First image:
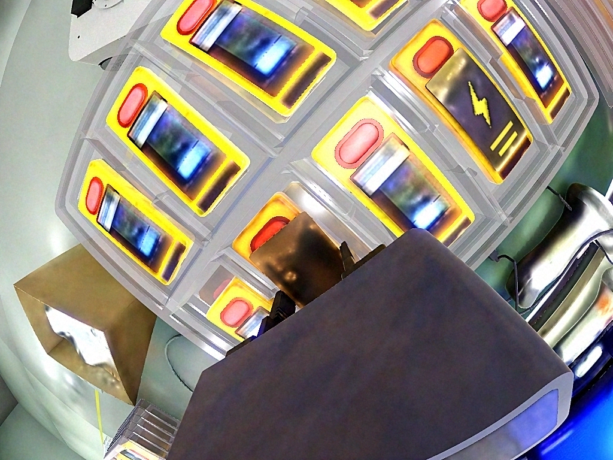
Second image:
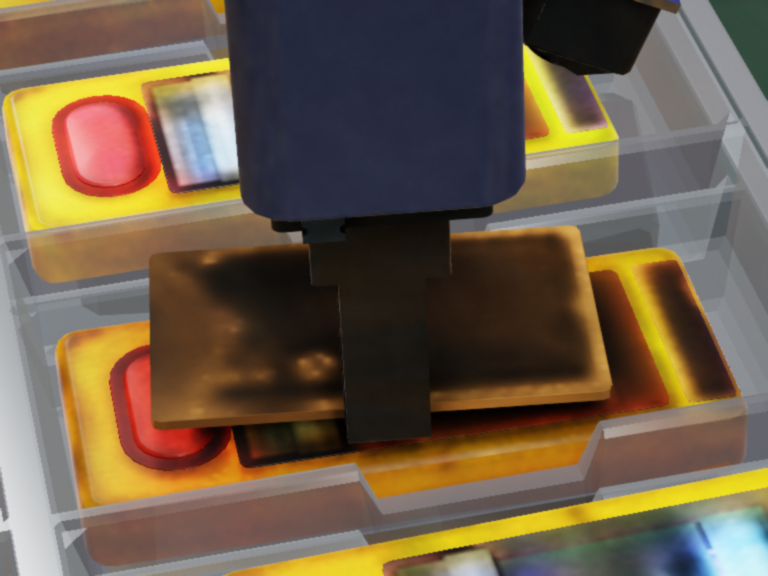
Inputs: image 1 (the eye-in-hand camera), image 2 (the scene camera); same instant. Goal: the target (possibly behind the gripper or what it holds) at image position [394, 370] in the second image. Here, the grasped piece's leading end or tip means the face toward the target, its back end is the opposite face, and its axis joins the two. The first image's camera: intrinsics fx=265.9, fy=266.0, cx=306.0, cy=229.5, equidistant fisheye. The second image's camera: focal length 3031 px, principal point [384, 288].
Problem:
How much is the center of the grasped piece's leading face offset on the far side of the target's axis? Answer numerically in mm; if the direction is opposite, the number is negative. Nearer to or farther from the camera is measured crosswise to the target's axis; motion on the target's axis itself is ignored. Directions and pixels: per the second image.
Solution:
3
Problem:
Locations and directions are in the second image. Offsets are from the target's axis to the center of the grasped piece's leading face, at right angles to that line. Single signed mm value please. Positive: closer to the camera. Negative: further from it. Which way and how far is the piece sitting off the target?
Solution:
-3
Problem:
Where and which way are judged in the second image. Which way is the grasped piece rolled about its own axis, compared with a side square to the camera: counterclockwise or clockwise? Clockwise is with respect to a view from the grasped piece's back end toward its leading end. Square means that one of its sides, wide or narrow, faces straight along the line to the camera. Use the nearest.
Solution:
counterclockwise
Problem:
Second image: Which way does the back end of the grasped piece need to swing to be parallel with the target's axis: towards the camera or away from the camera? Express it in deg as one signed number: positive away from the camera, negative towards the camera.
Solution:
-1
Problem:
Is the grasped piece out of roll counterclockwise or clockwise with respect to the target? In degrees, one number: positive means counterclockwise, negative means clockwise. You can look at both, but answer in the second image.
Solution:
-7
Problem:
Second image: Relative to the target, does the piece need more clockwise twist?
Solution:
No.
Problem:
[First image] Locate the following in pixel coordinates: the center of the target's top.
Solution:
[315, 275]
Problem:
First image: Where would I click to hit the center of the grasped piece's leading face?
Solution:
[315, 275]
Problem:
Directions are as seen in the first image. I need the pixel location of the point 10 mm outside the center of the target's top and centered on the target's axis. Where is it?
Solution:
[315, 282]
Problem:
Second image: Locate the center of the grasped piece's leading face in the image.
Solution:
[373, 328]
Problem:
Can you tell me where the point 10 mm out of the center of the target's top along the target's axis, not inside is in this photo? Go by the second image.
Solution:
[392, 329]
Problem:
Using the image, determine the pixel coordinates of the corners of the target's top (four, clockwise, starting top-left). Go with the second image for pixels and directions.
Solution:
[52, 328], [675, 240], [754, 413], [82, 514]
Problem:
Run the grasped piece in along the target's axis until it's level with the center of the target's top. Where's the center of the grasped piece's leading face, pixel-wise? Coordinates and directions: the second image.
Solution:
[375, 362]
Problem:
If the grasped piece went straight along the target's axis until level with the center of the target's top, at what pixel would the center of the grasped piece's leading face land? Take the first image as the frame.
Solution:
[315, 270]
